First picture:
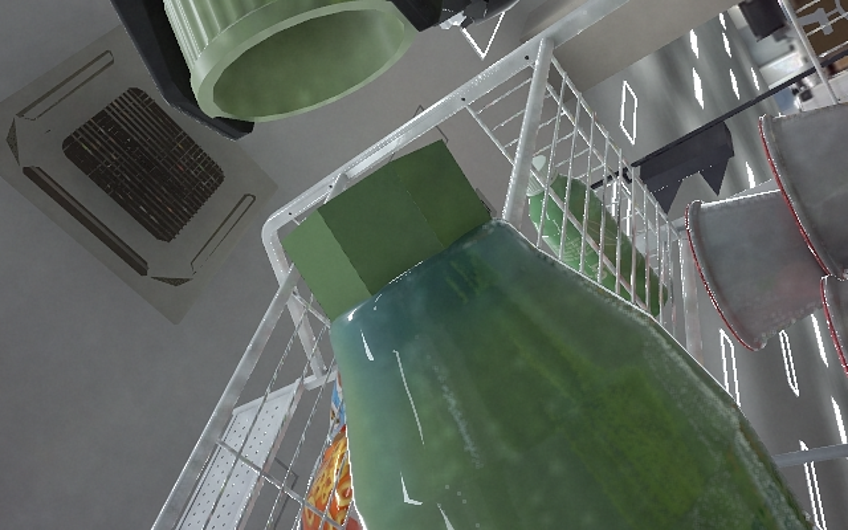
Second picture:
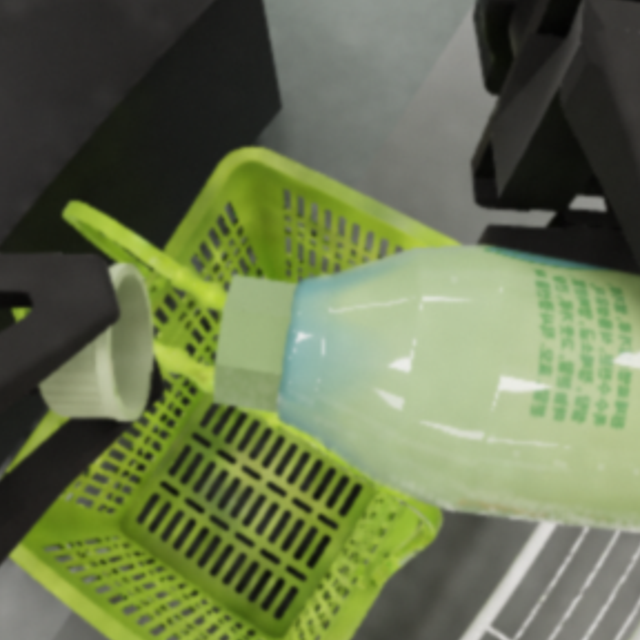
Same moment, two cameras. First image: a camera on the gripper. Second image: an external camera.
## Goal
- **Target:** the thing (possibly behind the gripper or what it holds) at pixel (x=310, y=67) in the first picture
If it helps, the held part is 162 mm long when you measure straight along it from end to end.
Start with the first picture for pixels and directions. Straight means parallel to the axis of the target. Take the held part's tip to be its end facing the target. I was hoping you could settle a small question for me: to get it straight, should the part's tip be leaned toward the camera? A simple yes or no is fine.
No
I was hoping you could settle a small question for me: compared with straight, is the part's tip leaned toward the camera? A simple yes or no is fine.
Yes
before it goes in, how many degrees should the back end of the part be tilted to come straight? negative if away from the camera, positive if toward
+4°
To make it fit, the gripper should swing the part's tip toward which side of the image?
Right
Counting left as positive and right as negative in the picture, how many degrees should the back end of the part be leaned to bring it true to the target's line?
9°
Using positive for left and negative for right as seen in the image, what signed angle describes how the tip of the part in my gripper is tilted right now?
9°
